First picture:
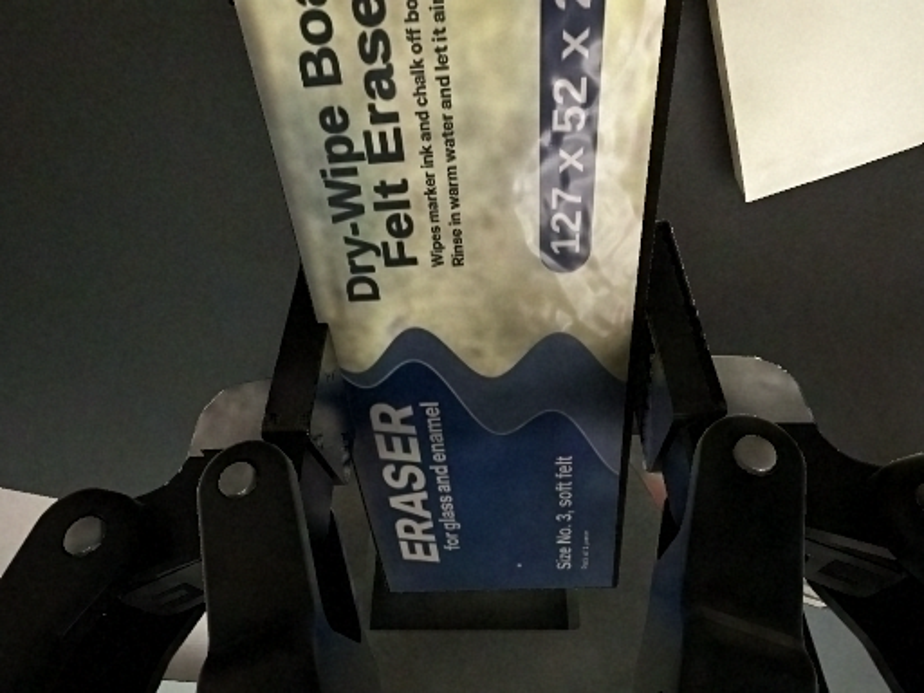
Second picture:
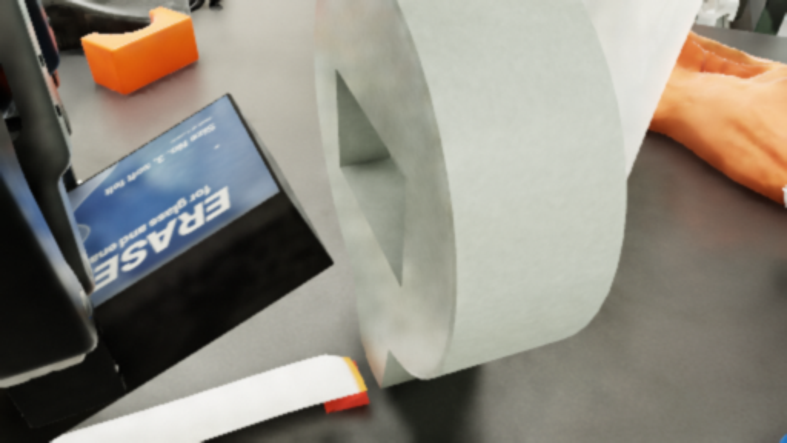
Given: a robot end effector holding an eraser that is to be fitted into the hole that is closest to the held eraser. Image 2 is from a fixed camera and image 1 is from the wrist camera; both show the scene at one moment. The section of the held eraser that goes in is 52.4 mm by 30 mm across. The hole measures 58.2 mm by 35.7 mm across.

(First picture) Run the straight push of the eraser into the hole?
No. Tilt the eraser's rear end 5° to the right and 22° toward the bottom of the picture, pivoting on its leading end. Move the eraser 7 mm to the left. Then slide it straight in.
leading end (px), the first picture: (500,536)
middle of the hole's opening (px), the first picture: (470,559)
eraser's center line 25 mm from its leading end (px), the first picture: (495,463)
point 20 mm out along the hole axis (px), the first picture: (472,539)
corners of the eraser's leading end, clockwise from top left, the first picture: (402,492), (598,486), (621,590), (386,594)
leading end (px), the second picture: (279,173)
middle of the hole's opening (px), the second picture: (366,171)
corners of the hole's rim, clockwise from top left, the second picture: (335,65), (406,178), (402,290), (339,167)
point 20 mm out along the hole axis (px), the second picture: (295,185)
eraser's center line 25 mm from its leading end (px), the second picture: (200,222)
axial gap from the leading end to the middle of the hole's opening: 23 mm
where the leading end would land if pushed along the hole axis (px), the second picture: (359,158)
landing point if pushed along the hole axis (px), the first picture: (495,558)
